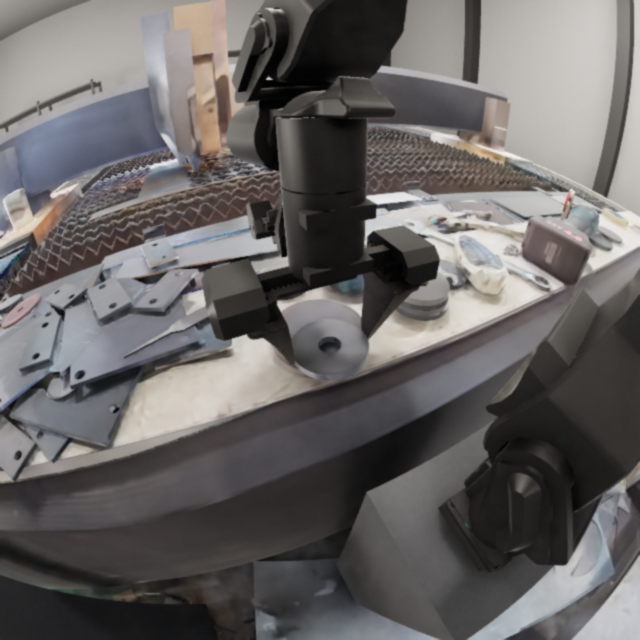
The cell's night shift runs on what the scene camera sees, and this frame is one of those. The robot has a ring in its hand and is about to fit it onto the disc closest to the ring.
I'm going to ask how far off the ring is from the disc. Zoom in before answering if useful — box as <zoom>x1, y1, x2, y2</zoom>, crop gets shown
<zoom>240, 270, 450, 480</zoom>
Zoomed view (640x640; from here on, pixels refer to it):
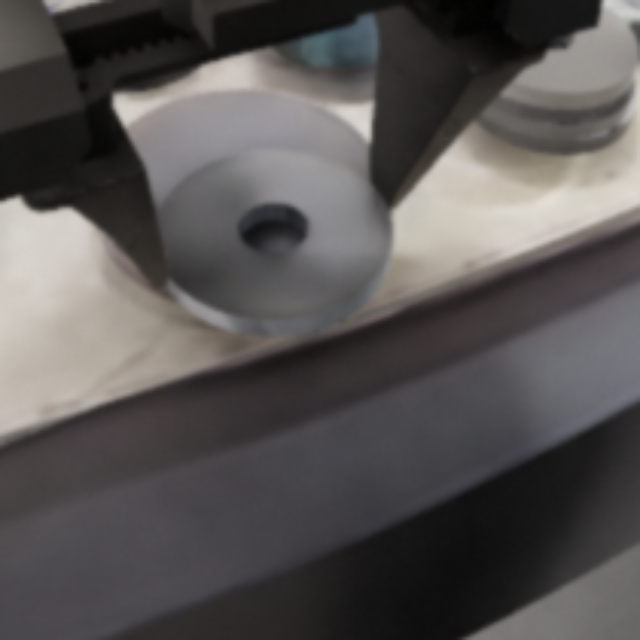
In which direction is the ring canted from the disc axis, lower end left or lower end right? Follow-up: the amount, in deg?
right, 1°
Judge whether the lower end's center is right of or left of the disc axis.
right
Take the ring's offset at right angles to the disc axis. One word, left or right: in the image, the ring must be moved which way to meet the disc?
left
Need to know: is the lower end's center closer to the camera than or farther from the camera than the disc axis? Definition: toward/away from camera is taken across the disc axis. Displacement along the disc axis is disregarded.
closer
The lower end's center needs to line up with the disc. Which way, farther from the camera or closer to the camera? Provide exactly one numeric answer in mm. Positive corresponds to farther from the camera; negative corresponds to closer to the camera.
+32.5
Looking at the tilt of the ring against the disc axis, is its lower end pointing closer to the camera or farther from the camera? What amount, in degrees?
closer, 1°
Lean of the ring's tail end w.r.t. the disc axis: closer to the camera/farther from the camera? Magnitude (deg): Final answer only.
farther, 1°
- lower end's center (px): [273, 244]
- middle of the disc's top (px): [237, 178]
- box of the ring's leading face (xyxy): [156, 166, 391, 336]
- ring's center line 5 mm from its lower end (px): [273, 233]
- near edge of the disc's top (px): [237, 290]
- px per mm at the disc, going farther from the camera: 2.0
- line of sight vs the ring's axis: 44°
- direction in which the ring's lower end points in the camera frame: [0.03, 0.76, 0.65]
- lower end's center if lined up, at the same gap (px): [237, 174]
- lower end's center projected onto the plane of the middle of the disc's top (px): [273, 248]
